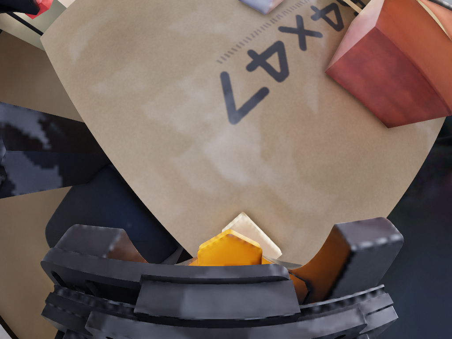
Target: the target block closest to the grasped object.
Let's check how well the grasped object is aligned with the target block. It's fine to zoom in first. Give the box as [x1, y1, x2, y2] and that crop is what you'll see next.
[150, 149, 340, 339]
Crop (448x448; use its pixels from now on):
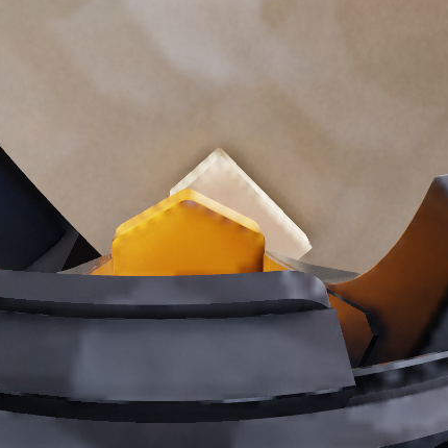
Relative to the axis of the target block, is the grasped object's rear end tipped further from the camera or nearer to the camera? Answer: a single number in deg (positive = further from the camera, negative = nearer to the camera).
-5
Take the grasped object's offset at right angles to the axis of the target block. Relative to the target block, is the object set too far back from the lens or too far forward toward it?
Too far forward toward the lens, 5 mm.
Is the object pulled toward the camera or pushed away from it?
pulled
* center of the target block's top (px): [243, 227]
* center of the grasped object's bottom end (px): [188, 263]
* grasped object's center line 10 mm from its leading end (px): [188, 274]
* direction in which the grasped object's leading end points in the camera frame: [0.00, 0.06, 1.00]
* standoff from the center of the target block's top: 34 mm
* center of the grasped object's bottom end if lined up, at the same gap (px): [254, 265]
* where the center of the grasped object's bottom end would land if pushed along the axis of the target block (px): [187, 224]
